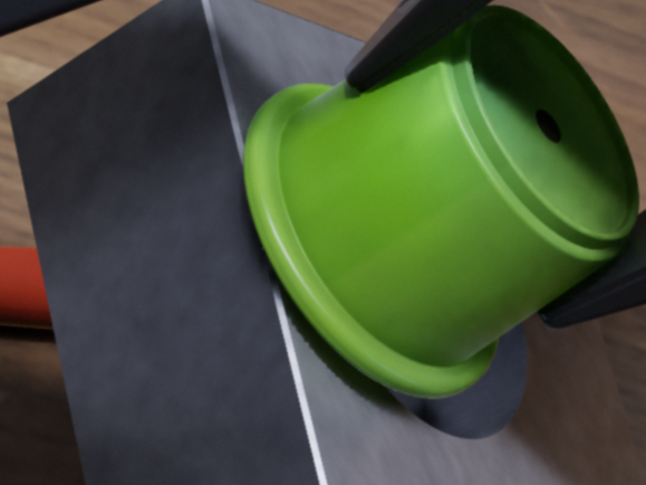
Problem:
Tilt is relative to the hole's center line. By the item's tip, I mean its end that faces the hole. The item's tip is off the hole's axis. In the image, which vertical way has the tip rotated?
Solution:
Down

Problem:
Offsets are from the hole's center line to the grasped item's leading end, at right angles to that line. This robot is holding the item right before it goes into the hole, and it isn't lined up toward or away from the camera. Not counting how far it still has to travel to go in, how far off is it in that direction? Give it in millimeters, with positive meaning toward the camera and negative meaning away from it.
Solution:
+14 mm

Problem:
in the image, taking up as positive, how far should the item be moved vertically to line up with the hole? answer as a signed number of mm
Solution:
-8 mm
